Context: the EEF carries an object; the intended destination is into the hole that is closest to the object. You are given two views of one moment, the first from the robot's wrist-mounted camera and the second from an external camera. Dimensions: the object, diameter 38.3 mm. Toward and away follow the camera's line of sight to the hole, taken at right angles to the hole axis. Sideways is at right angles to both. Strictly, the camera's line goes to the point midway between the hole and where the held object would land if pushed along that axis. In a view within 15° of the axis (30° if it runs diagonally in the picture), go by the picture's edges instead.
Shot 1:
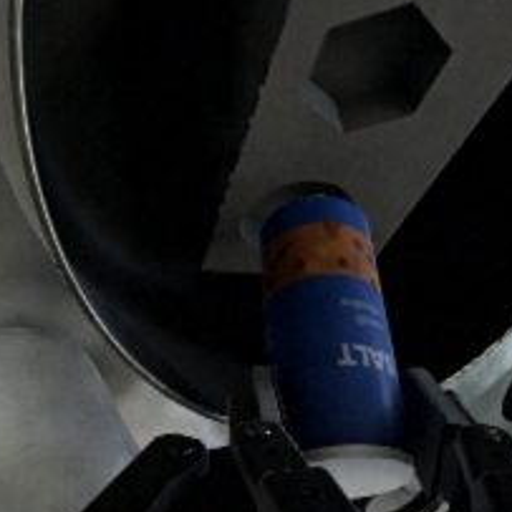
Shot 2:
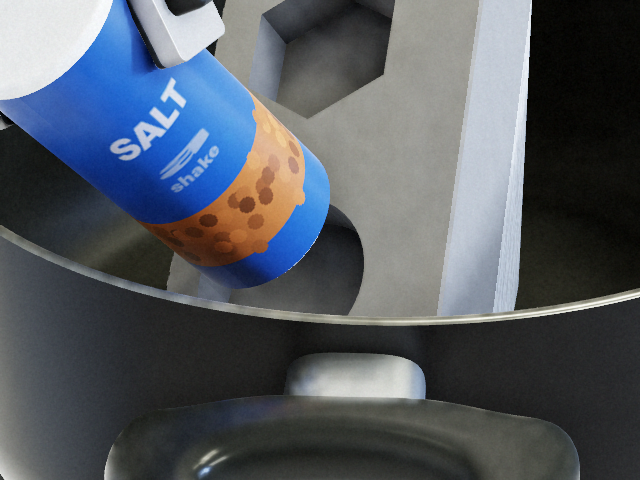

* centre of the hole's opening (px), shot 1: (297, 221)
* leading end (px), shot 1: (313, 233)
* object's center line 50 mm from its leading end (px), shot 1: (328, 355)
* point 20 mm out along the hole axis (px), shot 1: (306, 264)
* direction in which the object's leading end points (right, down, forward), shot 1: [-0.02, -0.83, 0.55]
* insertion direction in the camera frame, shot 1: [-0.12, -0.86, 0.50]
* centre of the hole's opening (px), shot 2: (279, 279)
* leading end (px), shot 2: (261, 217)
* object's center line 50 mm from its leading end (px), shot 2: (140, 109)
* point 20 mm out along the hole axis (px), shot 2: (241, 243)
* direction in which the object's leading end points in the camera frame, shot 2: [0.50, 0.46, 0.74]
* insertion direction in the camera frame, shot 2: [0.41, 0.43, 0.80]
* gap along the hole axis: 13 mm
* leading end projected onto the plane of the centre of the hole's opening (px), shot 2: (285, 241)
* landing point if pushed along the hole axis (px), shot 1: (306, 204)
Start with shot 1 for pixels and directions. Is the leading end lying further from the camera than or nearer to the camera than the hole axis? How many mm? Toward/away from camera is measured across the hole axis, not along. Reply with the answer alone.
nearer, 9 mm
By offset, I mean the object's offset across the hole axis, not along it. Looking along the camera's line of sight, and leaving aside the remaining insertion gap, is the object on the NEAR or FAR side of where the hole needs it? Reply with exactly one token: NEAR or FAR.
NEAR
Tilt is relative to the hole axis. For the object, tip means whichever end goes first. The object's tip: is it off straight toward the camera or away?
Away, by 5°.
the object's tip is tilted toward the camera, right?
no
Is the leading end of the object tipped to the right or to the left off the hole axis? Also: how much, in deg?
right, 4°
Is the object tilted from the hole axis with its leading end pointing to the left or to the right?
right
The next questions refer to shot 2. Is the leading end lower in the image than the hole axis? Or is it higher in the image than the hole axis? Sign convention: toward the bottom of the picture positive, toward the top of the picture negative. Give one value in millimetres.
-8
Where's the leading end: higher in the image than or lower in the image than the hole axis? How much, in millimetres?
higher, 8 mm
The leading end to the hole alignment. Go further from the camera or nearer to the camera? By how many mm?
nearer, 6 mm
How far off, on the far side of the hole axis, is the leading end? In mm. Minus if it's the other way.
6
